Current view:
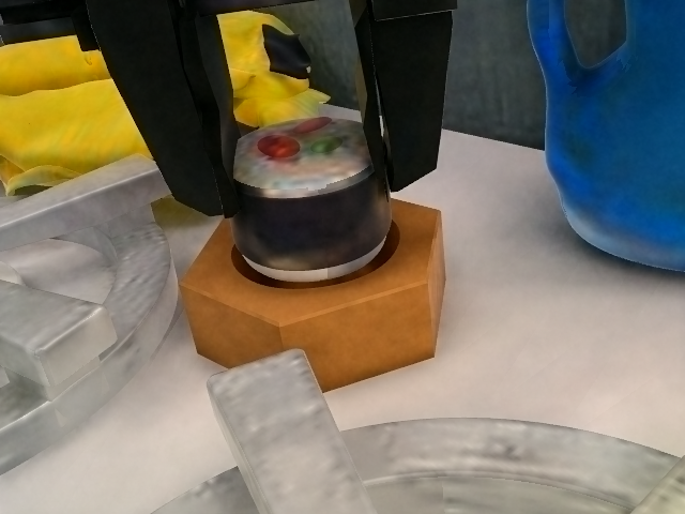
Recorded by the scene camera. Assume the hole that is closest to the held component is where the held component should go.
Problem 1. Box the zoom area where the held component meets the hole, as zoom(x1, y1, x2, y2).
zoom(150, 100, 510, 460)
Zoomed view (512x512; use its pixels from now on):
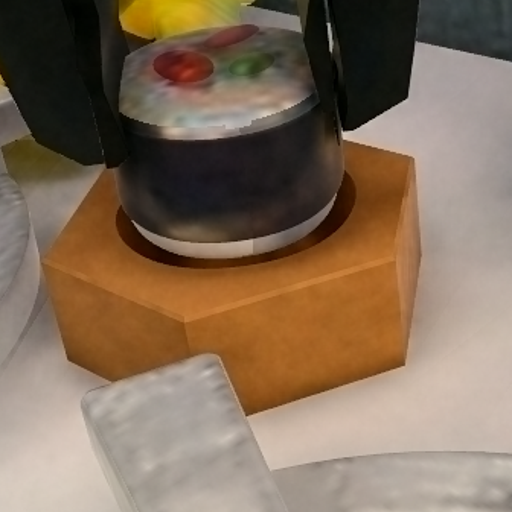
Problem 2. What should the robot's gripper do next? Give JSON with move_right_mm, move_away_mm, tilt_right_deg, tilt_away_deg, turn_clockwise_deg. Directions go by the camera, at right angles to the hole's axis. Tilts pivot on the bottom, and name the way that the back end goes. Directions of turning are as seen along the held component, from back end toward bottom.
{"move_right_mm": 0.1, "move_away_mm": 3.3, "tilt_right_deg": 0, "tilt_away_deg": 4, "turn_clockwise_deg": 0}
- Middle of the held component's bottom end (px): [233, 206]
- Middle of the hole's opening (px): [234, 204]
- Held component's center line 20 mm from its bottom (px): [214, 89]
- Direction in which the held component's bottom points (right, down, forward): [0.12, 0.83, 0.55]
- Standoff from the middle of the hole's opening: 1.6 mm
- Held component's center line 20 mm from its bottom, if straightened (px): [213, 85]
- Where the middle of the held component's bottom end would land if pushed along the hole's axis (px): [235, 215]
